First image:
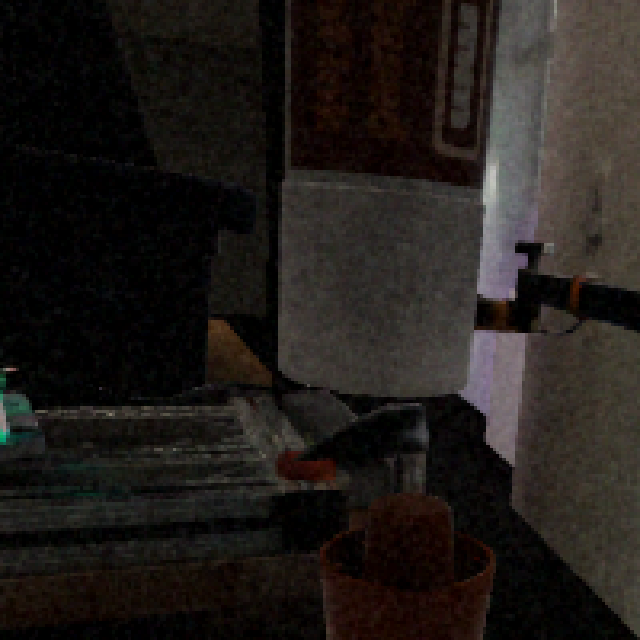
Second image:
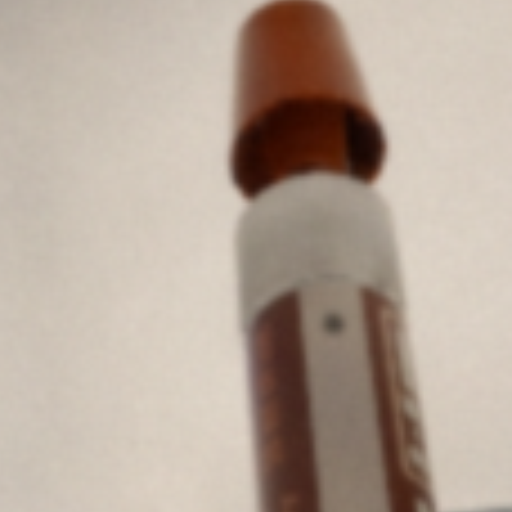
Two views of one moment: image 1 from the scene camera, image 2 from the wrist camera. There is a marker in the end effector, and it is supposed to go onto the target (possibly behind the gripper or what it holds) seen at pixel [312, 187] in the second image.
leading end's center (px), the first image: (374, 377)
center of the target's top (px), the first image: (411, 503)
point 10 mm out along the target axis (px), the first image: (415, 408)
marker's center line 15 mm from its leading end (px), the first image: (384, 207)
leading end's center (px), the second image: (313, 233)
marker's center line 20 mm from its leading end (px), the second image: (328, 361)
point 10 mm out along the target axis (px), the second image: (320, 243)
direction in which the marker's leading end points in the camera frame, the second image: [0.02, -0.79, 0.61]
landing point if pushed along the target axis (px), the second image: (302, 160)
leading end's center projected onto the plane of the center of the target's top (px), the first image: (371, 507)
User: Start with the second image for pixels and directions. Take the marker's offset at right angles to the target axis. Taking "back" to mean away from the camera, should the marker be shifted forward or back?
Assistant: back
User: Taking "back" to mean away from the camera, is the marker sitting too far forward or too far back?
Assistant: too far forward
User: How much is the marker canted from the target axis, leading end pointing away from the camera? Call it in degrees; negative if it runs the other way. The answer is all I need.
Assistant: -1.5
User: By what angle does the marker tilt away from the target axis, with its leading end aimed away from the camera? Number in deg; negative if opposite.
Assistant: -1.5
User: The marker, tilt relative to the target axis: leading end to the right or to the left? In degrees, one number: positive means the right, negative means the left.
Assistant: 1.2
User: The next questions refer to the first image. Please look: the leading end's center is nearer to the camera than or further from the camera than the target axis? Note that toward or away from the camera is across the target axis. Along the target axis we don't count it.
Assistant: nearer
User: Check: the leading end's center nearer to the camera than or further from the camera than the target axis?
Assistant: nearer
